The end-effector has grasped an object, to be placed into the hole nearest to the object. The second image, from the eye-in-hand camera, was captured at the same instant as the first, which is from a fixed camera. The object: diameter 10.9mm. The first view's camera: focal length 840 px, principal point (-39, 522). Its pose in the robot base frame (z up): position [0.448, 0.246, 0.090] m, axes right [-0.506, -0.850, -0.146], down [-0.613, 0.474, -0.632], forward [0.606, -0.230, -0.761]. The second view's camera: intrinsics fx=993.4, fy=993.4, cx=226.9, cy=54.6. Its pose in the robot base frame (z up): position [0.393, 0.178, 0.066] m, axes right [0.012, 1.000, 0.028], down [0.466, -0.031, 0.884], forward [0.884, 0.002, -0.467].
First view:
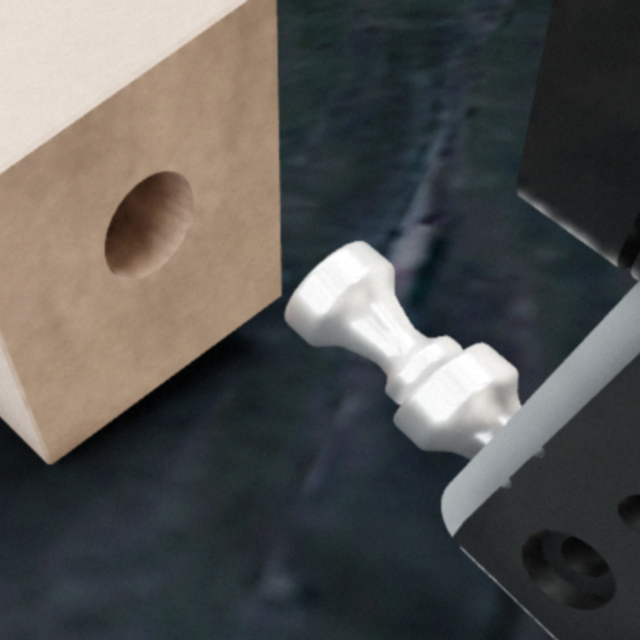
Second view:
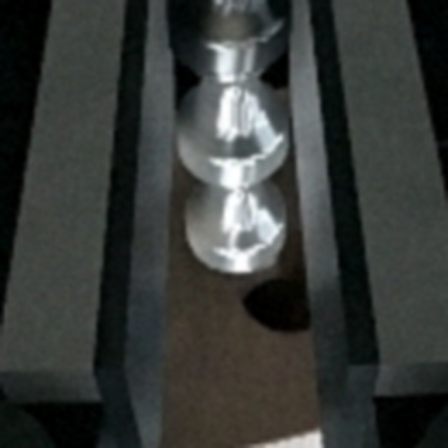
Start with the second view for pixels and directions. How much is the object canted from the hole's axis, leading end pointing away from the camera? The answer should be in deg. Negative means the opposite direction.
-14
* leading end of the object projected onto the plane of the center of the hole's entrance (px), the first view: (192, 207)
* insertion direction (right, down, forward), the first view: [-0.51, -0.61, 0.61]
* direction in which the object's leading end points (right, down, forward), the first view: [-0.53, -0.74, 0.40]
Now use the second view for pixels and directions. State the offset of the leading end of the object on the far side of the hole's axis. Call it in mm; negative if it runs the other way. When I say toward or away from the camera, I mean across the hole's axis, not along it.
-1
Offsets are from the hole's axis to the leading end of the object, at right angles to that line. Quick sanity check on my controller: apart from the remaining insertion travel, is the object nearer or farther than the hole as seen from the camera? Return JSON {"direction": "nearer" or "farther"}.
{"direction": "nearer"}
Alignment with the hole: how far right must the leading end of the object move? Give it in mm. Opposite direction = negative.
+7
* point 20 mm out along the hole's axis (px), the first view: (268, 301)
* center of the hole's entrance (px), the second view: (288, 279)
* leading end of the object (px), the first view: (323, 282)
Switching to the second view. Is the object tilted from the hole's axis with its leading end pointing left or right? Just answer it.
right
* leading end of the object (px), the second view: (236, 230)
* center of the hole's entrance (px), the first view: (149, 227)
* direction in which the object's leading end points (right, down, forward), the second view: [0.03, 0.67, 0.75]
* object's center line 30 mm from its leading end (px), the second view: (229, 50)
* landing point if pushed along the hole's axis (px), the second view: (237, 281)
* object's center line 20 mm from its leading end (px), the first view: (465, 408)
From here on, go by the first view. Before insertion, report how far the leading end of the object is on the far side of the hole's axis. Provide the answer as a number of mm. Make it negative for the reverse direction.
+5
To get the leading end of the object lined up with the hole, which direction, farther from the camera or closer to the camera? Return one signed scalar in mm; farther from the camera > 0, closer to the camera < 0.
-5
